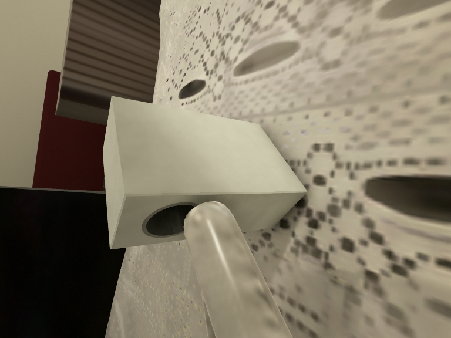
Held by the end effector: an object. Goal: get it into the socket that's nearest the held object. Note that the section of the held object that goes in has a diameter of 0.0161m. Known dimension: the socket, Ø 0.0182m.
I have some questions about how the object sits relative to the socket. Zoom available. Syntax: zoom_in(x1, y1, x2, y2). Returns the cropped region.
zoom_in(50, 98, 290, 338)
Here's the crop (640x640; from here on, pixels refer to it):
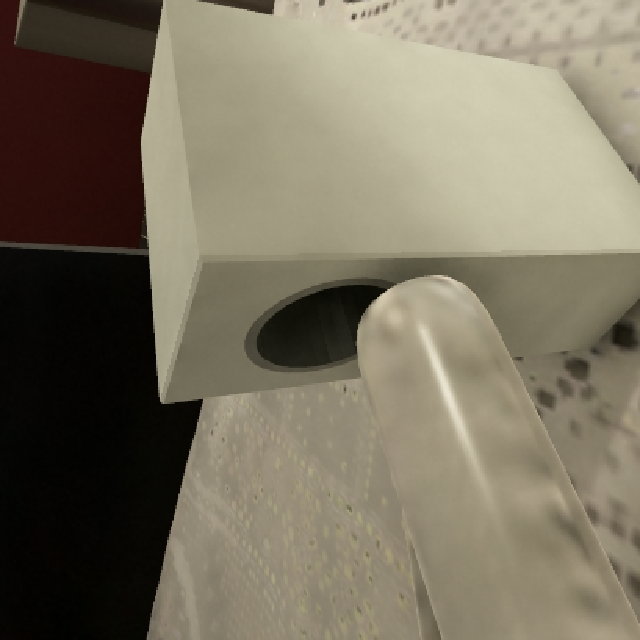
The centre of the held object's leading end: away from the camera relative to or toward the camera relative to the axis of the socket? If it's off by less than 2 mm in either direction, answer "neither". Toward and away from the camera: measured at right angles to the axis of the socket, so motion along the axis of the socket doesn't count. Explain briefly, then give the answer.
Leading end at [409, 301], socket at [331, 328]
Gap along the axis ≈ 3.4 mm
Pushed straight in, it lands at [401, 278]
Its miss has a component of 24.8 px toward the camera
Scale that way ≈ 4.12 px/mm
Offset = 24.8 / 4.12 = 6.0 mm
So: toward
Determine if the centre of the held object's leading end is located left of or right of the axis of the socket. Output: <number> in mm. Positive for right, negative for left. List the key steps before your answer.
Leading end at [409, 301], socket at [331, 328]
Gap along the axis ≈ 3.4 mm
Pushed straight in, it lands at [401, 278]
Its miss has a component of 81.7 px right
Scale that way ≈ 8.24 px/mm
Offset = 81.7 / 8.24 = 9.9 mm
So: 9.9
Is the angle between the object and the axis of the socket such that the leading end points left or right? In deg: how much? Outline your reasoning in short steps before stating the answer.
Leading end at [409, 301]
30 mm back along its center line: [516, 572]
If it were straight, that would be at [509, 575]
The difference has a component of 7.5 px right
At about 11.09 px/mm, that's 7.5 / 11.09 = 0.7 mm
Its rear end leans asin(0.7 / 30) = 1° that way, so its leading end points left
So: 1° left
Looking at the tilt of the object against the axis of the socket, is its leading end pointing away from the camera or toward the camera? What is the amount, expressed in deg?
1° toward
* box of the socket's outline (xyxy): [256, 285, 400, 367]
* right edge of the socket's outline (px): [400, 304]
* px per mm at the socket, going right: 8.2
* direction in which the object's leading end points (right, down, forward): [-0.38, -0.73, 0.57]
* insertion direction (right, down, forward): [-0.36, -0.72, 0.59]
